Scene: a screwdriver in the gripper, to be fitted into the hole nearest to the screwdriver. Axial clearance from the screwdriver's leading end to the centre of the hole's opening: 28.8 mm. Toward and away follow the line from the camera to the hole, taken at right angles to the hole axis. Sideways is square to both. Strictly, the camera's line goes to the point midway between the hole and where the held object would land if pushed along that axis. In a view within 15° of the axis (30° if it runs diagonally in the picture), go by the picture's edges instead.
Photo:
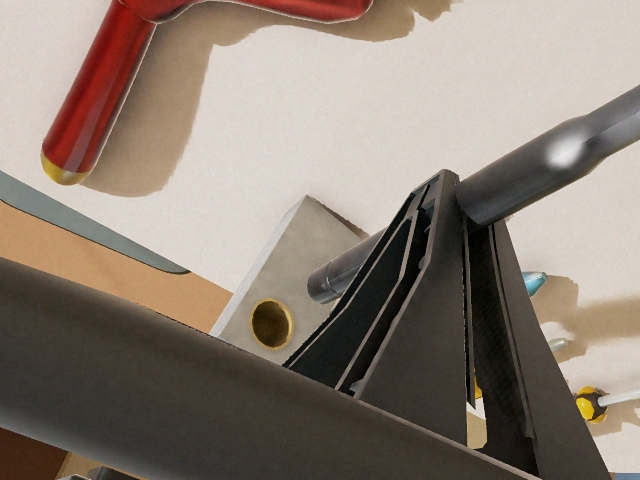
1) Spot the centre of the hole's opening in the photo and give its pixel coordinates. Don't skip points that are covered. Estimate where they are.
(272, 324)

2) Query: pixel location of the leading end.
(320, 287)

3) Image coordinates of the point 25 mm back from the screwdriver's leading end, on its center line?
(362, 264)

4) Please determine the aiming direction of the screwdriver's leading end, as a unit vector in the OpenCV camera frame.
[-0.44, 0.30, 0.85]

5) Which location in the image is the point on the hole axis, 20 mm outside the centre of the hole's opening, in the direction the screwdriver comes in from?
(302, 304)

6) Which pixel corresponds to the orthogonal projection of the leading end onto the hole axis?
(317, 294)

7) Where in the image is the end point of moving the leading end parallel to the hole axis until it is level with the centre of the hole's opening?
(275, 317)

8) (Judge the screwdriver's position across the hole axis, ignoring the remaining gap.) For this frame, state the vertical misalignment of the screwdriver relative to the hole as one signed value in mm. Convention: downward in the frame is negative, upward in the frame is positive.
+1.2 mm

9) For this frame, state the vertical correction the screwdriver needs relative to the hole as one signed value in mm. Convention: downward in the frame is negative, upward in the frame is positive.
-1.2 mm

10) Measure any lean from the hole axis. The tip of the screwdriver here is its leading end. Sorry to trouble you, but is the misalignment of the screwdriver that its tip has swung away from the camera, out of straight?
Yes

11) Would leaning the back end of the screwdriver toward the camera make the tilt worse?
Yes

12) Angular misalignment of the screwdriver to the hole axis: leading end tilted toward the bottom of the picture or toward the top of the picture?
Up

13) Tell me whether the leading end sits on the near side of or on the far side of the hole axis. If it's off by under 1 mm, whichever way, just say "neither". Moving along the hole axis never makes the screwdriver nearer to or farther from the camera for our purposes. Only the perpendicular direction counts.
Far side

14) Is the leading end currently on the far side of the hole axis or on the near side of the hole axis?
Far side

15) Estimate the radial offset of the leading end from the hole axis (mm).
2.9
